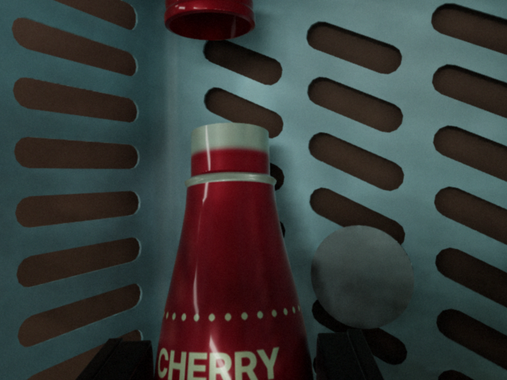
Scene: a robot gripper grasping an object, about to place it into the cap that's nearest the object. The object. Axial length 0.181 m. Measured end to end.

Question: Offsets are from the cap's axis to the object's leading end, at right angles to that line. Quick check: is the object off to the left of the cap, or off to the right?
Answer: It's off to the right.
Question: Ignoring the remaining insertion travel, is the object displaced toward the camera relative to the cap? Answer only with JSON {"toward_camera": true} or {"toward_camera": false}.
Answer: {"toward_camera": false}
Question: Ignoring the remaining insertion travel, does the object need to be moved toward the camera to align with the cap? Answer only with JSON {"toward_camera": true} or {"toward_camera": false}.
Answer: {"toward_camera": true}
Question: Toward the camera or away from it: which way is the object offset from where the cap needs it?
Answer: Away
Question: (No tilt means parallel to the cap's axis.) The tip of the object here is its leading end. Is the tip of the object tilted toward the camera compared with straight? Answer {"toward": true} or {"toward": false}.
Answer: {"toward": false}
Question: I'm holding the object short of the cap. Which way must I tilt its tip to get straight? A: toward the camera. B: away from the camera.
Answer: A
